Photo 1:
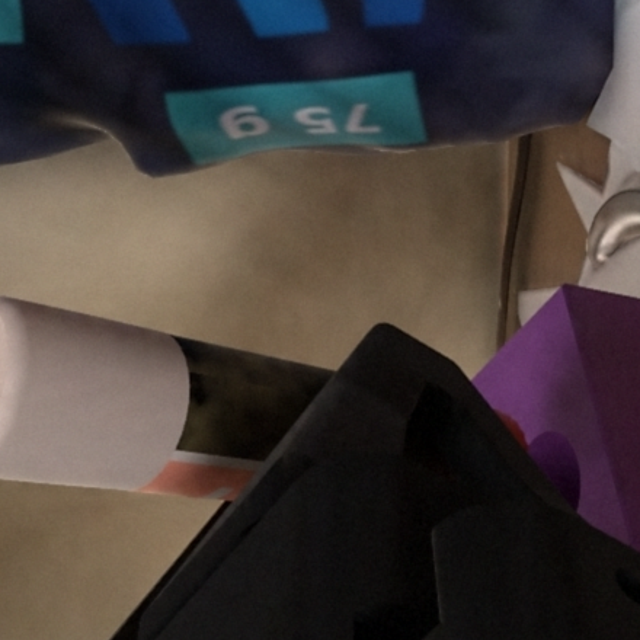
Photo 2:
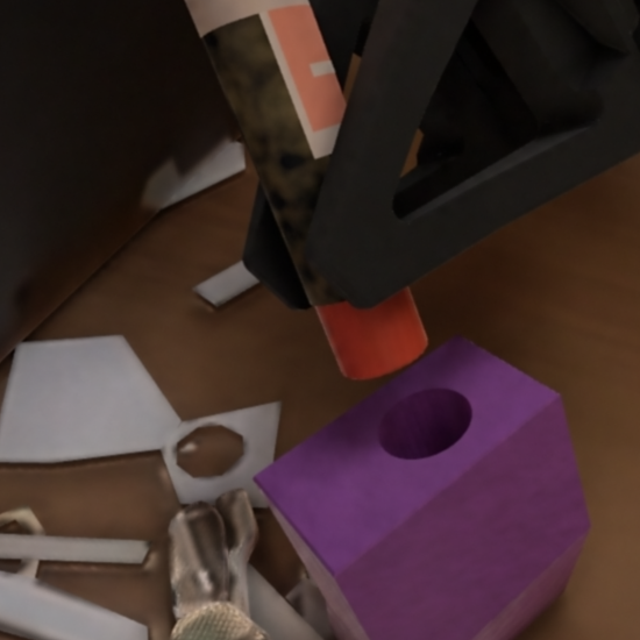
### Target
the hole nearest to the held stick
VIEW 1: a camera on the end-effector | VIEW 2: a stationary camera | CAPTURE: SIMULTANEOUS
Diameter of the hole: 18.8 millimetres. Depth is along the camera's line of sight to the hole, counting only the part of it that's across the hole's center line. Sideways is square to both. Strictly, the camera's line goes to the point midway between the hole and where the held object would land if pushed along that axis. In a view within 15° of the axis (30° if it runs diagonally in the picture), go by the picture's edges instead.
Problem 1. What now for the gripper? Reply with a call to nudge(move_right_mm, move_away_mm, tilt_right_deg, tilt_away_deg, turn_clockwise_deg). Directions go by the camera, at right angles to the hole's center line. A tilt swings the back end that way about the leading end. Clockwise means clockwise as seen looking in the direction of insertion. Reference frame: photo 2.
nudge(2.4, -4.6, 0, -18, 0)
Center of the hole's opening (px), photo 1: (546, 489)
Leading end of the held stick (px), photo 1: (489, 464)
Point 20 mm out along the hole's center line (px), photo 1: (440, 480)
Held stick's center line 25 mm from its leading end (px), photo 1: (373, 446)
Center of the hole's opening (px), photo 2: (424, 422)
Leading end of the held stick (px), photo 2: (386, 359)
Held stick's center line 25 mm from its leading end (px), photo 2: (338, 234)
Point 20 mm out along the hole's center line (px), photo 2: (394, 342)
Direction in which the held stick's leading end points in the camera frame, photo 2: [0.30, 0.91, 0.28]
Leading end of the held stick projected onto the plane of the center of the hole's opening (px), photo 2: (407, 412)
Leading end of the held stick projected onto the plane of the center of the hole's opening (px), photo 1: (562, 471)

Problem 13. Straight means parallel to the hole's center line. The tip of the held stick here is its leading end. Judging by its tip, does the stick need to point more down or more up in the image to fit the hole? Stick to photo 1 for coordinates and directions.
up

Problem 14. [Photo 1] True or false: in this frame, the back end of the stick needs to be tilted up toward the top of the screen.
False
